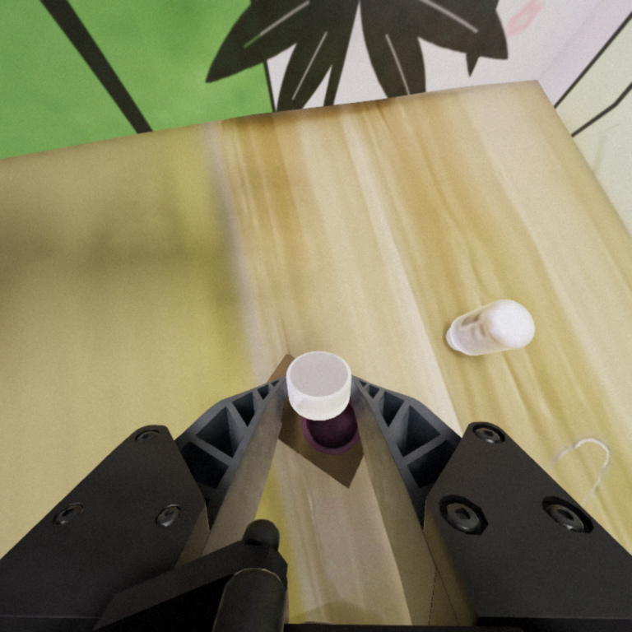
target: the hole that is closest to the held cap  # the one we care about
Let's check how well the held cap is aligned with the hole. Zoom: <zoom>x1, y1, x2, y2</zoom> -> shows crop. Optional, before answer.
<zoom>230, 310, 390, 470</zoom>
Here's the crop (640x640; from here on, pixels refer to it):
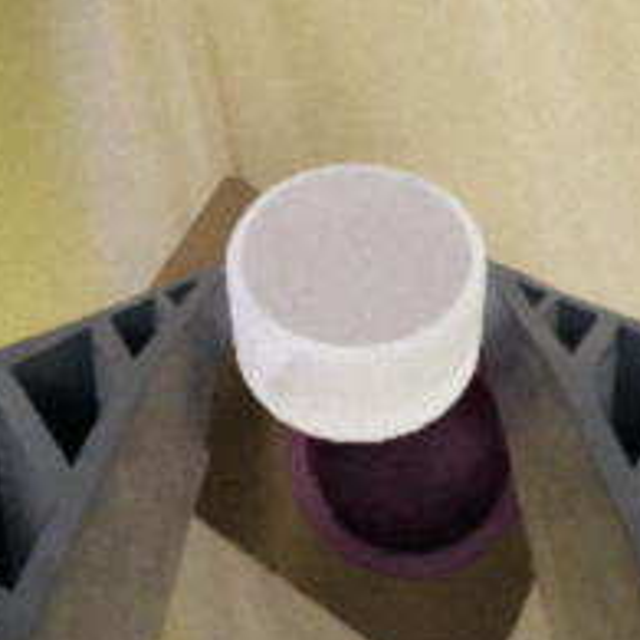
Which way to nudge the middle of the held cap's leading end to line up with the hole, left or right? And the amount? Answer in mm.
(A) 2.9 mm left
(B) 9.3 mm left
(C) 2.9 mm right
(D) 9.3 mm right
C
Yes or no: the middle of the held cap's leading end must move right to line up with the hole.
Yes
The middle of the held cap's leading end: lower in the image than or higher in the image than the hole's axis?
Higher
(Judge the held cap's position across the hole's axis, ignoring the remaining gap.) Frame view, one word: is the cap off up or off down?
up
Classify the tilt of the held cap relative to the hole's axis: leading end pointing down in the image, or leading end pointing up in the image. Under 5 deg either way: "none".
Down
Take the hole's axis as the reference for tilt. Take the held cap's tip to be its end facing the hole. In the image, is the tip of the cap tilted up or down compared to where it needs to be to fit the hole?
down
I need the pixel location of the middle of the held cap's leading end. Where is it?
[357, 335]
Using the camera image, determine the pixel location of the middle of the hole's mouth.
[407, 437]
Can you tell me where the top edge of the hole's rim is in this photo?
[404, 333]
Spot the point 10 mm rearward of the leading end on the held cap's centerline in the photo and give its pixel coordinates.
[356, 276]
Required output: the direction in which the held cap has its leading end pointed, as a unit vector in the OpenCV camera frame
[0.02, 0.81, 0.58]
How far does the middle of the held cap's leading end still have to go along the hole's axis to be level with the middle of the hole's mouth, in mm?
Hard to tell from nearly end-on: roughly 34 to 51 mm. A side view would help.
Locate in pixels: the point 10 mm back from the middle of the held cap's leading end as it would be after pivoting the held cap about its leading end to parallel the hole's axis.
[347, 308]
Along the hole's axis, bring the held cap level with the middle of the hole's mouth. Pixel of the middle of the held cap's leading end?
[386, 412]
